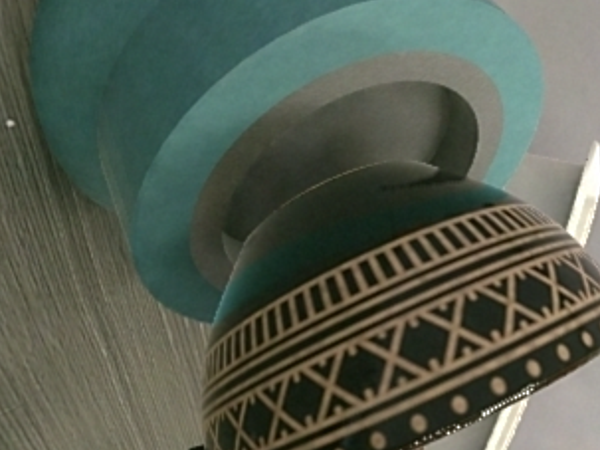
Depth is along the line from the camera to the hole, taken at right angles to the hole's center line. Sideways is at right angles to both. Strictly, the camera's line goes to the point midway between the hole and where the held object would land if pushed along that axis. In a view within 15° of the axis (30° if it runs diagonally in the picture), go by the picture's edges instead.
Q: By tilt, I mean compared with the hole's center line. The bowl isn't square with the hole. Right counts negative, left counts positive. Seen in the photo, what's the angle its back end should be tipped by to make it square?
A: -5°
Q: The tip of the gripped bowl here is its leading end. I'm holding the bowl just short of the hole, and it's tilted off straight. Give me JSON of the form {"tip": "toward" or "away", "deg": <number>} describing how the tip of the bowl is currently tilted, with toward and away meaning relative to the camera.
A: {"tip": "toward", "deg": 14}
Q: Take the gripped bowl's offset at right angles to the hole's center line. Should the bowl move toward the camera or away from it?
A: away
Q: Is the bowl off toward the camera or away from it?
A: toward
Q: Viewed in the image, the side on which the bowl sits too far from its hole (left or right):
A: Left
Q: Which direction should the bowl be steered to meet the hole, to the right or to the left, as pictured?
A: It should be steered to the right.
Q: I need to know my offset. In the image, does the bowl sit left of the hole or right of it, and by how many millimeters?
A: Left of it, 8.0 mm
